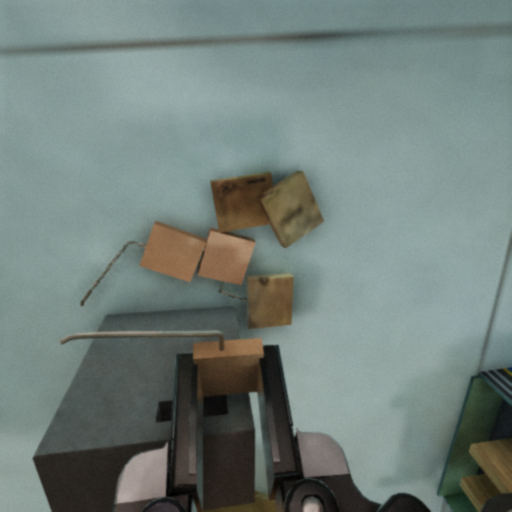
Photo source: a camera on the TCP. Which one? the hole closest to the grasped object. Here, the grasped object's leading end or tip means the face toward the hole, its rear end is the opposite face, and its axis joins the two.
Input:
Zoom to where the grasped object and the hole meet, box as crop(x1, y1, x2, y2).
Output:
crop(100, 260, 340, 500)
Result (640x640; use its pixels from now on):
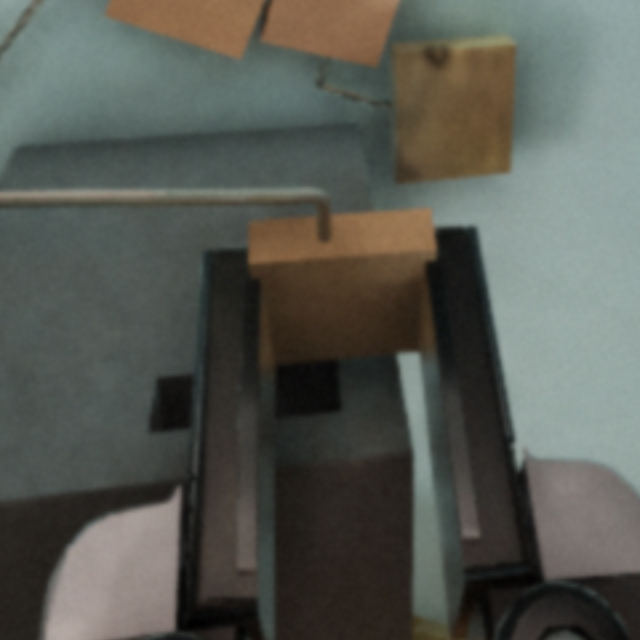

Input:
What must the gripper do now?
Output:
Swing the grasped object's rear end 19.9° away from the camera, pivoting on its leading end. Shift the grasped object 0.0132 m left. Then guide it straight in.

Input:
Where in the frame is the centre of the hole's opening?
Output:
(247, 394)

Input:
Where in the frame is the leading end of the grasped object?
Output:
(345, 337)

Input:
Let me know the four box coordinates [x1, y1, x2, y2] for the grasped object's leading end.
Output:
[265, 311, 426, 365]

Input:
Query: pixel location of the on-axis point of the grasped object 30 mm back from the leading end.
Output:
(341, 207)

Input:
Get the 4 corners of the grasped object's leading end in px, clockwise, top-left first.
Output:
(265, 324), (421, 311), (426, 350), (265, 365)

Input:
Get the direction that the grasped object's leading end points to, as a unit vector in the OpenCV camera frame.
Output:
[-0.04, 0.74, 0.67]

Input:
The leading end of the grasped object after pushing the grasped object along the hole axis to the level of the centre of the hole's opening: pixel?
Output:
(346, 374)
